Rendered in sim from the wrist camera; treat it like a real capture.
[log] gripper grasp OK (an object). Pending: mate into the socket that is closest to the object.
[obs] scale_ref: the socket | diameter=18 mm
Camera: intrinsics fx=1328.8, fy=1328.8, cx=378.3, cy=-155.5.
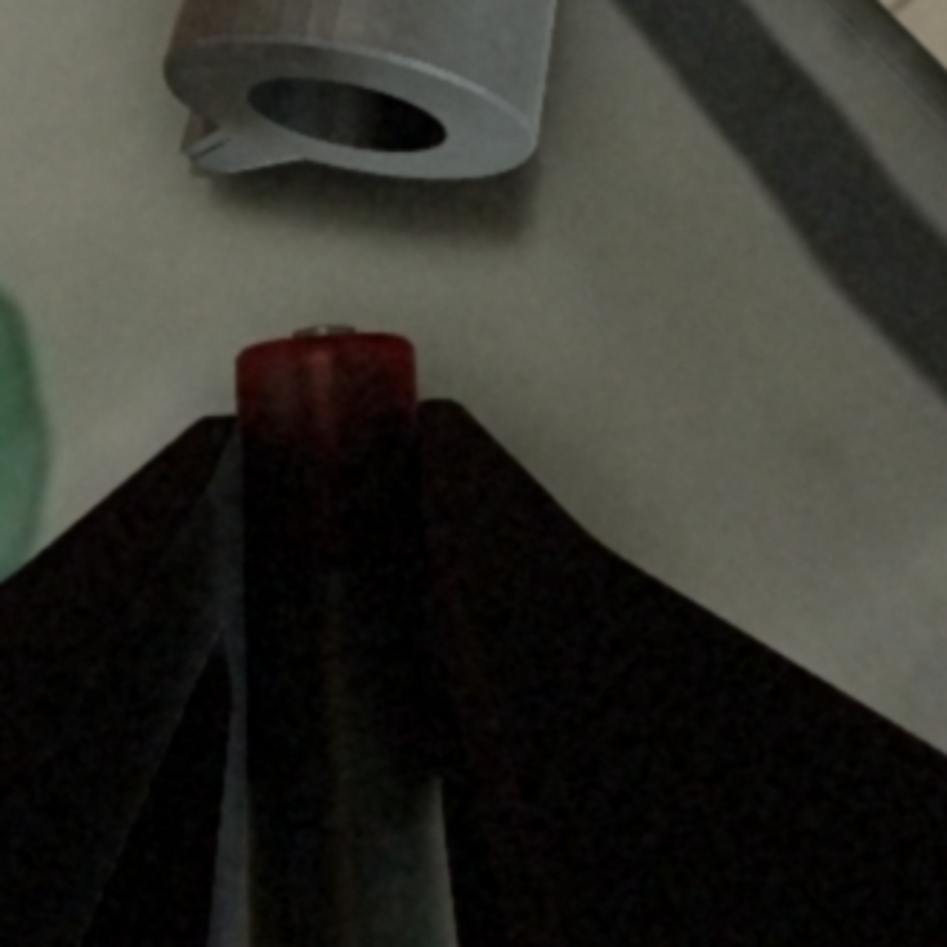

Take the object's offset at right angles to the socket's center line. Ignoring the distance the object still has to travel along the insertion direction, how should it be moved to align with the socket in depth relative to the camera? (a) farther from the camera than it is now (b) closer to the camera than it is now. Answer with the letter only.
a

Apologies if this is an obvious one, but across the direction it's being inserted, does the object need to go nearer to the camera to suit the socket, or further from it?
further

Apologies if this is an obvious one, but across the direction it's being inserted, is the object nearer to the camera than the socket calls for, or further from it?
nearer

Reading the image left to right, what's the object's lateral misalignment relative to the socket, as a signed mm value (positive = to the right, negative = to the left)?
+1.8 mm

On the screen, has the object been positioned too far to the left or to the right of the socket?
It has been positioned too far to the right.

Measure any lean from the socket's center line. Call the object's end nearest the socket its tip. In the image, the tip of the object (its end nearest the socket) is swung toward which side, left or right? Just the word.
left
